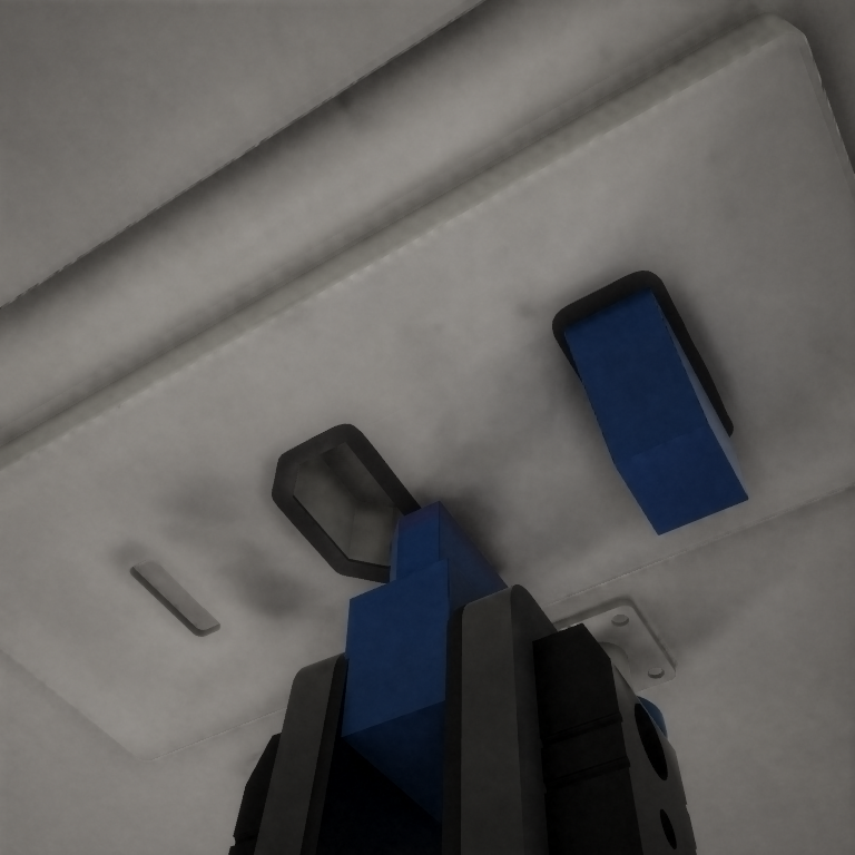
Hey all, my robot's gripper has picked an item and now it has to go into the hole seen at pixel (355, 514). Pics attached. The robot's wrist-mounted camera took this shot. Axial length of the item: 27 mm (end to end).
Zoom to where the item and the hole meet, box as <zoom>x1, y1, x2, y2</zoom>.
<zoom>240, 370, 680, 810</zoom>
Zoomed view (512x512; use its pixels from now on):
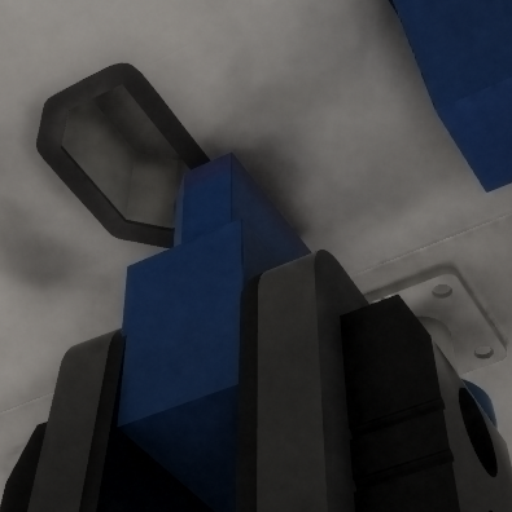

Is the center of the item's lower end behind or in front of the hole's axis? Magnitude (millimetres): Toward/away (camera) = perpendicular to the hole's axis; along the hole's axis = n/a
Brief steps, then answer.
Leading end at (243, 222), hole at (133, 168)
Gap along the axis ≈ 3.1 mm
Pushed straight in, it lands at (243, 201)
Its miss has a component of 25.7 px away from the viewer
Scale that way ≈ 7.43 px/mm
Offset = 25.7 / 7.43 = 3.5 mm
Answer: Behind, 3.5 mm

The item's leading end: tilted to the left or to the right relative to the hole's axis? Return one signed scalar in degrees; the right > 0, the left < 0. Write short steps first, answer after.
Leading end at (243, 222)
10 mm back along its center line: (244, 301)
If it were straight, that would be at (242, 296)
The difference has a component of 2.6 px to the right
At about 10.76 px/mm, that's 2.6 / 10.76 = 0.2 mm
Its rear end leans asin(0.2 / 10) = 1° that way, so its leading end points to the left
Answer: -1

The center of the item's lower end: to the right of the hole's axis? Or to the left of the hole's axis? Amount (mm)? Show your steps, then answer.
Leading end at (243, 222), hole at (133, 168)
Gap along the axis ≈ 3.1 mm
Pushed straight in, it lands at (243, 201)
Its miss has a component of 111.8 px to the right
Scale that way ≈ 9.84 px/mm
Offset = 111.8 / 9.84 = 11.4 mm
Answer: Right, 11.4 mm

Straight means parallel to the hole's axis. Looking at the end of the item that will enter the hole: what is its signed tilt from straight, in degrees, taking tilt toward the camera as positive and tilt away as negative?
4°
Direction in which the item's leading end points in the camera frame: [0.01, -0.62, 0.78]
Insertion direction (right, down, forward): [0.03, -0.57, 0.82]
